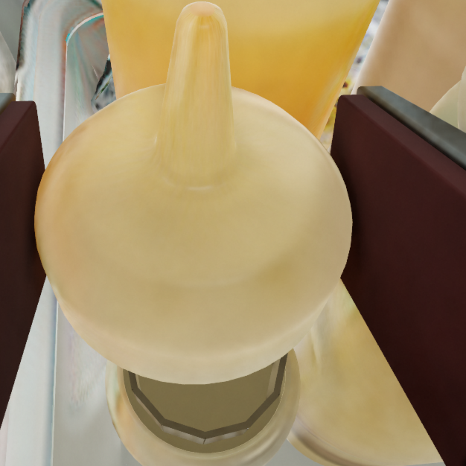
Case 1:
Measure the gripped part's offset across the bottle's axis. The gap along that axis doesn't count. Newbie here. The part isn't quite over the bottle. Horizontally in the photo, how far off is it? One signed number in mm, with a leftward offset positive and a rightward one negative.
+3.6 mm
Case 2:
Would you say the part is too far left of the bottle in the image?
Yes
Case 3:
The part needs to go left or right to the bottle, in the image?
Right
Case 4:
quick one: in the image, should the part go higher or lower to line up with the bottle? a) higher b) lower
b
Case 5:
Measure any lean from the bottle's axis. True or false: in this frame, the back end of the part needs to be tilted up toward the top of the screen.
False
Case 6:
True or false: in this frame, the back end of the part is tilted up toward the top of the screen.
True
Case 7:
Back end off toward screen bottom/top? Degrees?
Toward screen top, 5°
